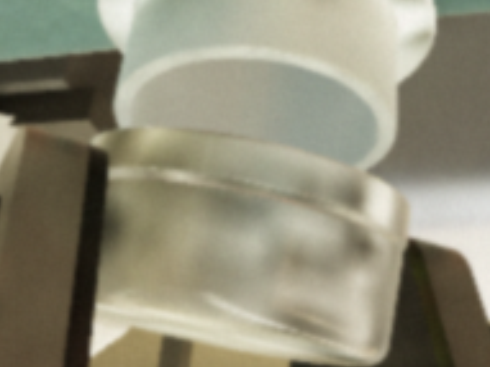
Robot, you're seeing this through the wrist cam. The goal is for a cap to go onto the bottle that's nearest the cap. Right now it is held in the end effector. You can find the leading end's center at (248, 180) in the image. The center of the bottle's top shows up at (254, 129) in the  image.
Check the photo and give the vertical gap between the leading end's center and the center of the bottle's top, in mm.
4.0 mm

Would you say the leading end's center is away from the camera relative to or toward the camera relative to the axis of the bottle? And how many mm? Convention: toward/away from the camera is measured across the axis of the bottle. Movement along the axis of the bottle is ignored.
Away, 1.8 mm

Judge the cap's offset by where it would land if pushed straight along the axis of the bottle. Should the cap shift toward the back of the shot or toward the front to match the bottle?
Toward the front

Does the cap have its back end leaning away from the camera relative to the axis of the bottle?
Yes

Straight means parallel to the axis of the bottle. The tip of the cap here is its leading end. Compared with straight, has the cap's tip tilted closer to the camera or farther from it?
Closer to the camera.

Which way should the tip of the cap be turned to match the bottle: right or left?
Left

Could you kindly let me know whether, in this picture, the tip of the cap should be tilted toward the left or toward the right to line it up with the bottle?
The tip should be tilted toward the left.

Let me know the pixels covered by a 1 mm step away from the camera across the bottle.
5.5

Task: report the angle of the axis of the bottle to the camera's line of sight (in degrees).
62 degrees

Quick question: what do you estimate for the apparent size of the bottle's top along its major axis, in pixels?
285 px

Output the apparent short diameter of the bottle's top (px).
137 px

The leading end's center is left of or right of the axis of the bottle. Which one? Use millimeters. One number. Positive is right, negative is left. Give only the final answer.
0.0

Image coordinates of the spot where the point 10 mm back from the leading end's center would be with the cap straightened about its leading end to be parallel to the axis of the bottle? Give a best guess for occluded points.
(236, 299)

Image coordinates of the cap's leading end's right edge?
(408, 212)

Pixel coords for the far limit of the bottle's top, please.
(247, 190)

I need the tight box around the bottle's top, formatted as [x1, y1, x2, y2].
[113, 51, 396, 190]

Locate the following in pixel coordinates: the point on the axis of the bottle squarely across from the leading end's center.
(249, 171)

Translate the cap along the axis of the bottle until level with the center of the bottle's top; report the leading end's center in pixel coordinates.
(253, 138)
